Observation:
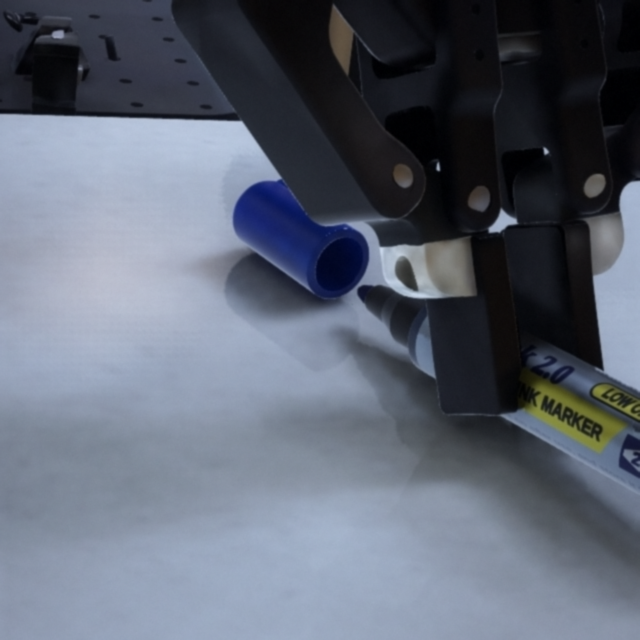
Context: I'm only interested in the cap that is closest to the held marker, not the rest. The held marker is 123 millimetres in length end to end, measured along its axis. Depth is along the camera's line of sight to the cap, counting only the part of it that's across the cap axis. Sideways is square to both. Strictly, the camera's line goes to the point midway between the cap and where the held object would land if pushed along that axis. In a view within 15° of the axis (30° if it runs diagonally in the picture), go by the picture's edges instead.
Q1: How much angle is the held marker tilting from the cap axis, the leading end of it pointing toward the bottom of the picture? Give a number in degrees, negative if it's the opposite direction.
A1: 3
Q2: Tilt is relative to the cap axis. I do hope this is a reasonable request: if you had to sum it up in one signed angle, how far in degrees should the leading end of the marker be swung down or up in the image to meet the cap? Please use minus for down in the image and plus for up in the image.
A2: +3°
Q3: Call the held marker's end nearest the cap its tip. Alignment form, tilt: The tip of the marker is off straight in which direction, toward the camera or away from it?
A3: The tip is off straight by 3° away from the camera.
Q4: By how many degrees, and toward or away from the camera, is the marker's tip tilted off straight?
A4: 3 degrees, away from the camera.
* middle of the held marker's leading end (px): (359, 289)
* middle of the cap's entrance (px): (339, 264)
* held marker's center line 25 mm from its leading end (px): (424, 324)
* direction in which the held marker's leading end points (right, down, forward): [-0.56, -0.32, 0.76]
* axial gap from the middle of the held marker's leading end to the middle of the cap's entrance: 9.2 mm
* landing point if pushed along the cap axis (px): (336, 274)
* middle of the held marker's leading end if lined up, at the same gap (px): (362, 279)
